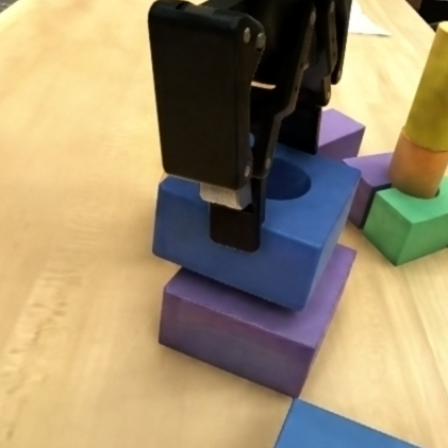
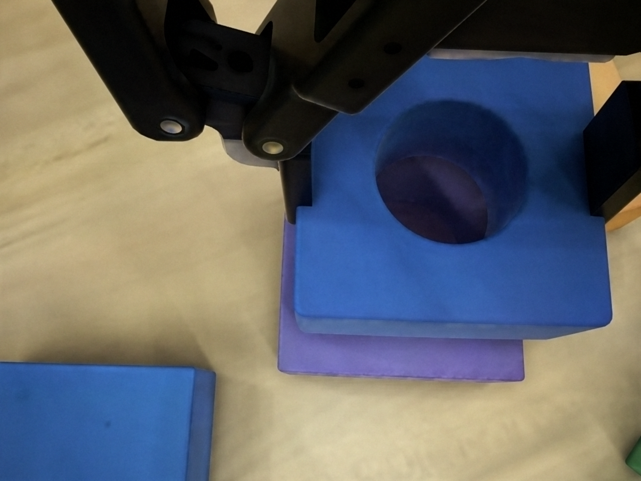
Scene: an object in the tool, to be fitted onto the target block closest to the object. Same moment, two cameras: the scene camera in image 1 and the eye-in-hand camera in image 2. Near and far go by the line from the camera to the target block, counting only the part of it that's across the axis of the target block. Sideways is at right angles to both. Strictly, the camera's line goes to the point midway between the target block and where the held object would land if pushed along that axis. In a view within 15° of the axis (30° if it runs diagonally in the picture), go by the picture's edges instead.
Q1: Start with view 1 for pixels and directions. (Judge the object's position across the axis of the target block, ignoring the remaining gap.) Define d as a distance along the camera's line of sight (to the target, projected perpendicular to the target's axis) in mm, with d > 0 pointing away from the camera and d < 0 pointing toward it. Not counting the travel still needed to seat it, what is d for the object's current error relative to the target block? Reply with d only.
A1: 9

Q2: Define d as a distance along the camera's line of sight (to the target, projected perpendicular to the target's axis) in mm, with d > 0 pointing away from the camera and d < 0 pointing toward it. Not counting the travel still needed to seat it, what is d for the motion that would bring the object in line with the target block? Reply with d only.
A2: -9

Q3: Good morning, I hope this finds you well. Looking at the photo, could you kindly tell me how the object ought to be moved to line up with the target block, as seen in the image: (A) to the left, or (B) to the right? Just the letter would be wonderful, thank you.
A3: B

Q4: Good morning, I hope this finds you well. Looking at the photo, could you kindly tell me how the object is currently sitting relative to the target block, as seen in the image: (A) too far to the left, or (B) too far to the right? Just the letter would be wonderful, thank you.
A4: A

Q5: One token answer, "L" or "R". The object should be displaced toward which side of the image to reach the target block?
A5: R
